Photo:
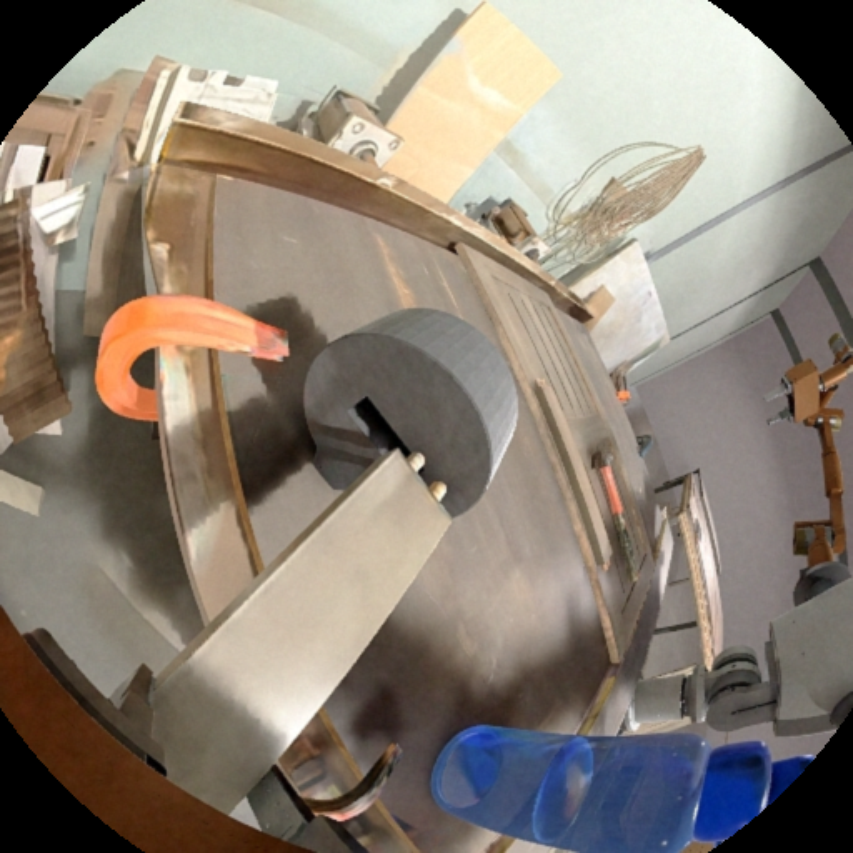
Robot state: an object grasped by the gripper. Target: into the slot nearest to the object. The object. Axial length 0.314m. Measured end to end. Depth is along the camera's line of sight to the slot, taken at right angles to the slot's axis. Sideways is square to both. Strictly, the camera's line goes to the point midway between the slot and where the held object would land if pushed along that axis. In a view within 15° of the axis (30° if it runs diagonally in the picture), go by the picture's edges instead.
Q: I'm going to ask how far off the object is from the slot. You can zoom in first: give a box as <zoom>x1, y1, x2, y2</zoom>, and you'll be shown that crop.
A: <zoom>160, 380, 600, 820</zoom>
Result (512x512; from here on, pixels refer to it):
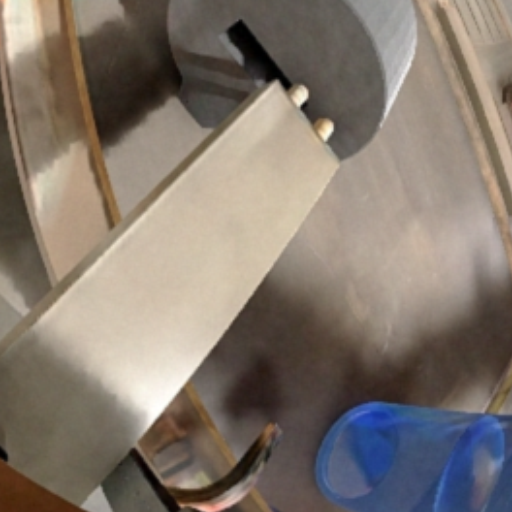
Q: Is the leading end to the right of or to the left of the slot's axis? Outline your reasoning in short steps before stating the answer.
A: Leading end at x=313, y=107, slot at x=262, y=70
Gap along the axis ≈ 2.4 mm
Pushed straight in, it lands at x=316, y=104
Its miss has a component of 63.1 px to the right
Scale that way ≈ 2.18 px/mm
Offset = 63.1 / 2.18 = 28.9 mm
Answer: right
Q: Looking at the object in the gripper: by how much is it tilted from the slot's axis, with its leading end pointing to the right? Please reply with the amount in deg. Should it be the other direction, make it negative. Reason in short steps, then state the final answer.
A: Leading end at x=313, y=107
50 mm back along its center line: x=251, y=183
If it were straight, that would be at x=255, y=185
The difference has a component of 4.2 px to the left
At about 2.68 px/mm, that's 4.2 / 2.68 = 1.6 mm
Its rear end leans asin(1.6 / 50) = 2° that way, so its leading end points to the right
Answer: 2
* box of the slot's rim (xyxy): [217, 18, 308, 117]
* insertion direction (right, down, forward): [0.44, -0.49, 0.75]
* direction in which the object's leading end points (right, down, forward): [0.47, -0.48, 0.74]
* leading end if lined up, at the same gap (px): x=259, y=73
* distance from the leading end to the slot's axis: 29.7 mm
